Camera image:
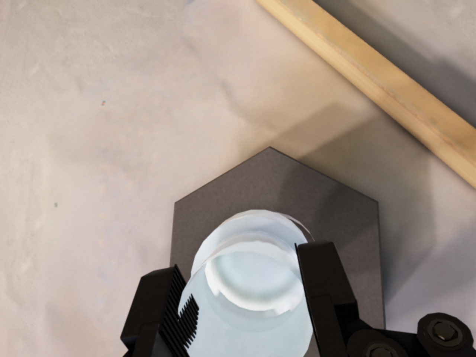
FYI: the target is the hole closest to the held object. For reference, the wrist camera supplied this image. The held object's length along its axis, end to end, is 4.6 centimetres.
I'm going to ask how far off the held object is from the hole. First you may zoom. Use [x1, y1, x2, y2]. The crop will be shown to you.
[190, 170, 370, 350]
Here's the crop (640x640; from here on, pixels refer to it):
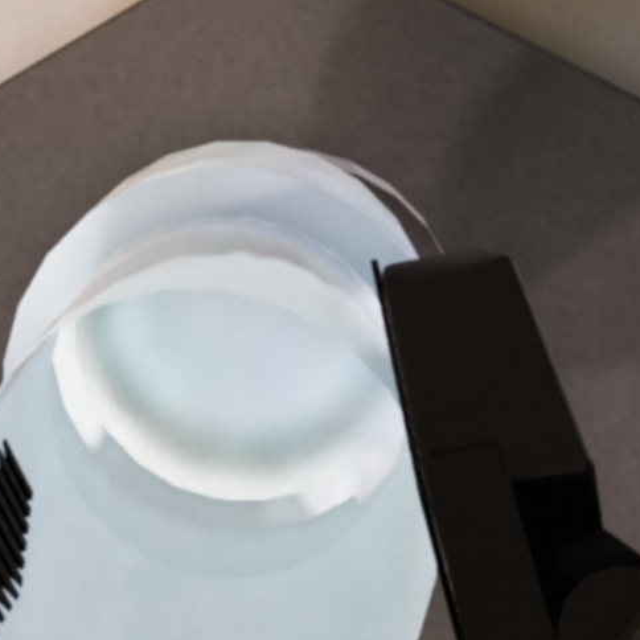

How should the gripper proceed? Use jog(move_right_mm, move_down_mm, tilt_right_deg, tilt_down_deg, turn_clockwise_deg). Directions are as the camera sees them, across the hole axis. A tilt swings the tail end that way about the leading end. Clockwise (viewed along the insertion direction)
jog(-0.1, 0.2, -6, -16, 0)

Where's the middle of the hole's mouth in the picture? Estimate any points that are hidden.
x=277, y=331

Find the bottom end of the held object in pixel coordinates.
x=240, y=330

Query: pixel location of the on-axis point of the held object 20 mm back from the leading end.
x=223, y=400

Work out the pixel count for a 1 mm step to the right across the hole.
8.5

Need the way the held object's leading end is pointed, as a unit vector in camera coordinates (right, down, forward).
[0.13, -0.04, 0.99]

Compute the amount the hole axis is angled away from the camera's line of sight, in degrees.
9

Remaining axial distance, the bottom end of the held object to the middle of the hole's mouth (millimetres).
Unclear when looking along the axis: roughly 15 to 31 mm. A look from the side would help.

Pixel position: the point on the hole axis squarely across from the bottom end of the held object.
x=239, y=333

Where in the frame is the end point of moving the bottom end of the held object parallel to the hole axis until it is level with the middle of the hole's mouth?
x=278, y=328

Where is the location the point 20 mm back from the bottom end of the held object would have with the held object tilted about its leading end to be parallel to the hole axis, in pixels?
x=196, y=332
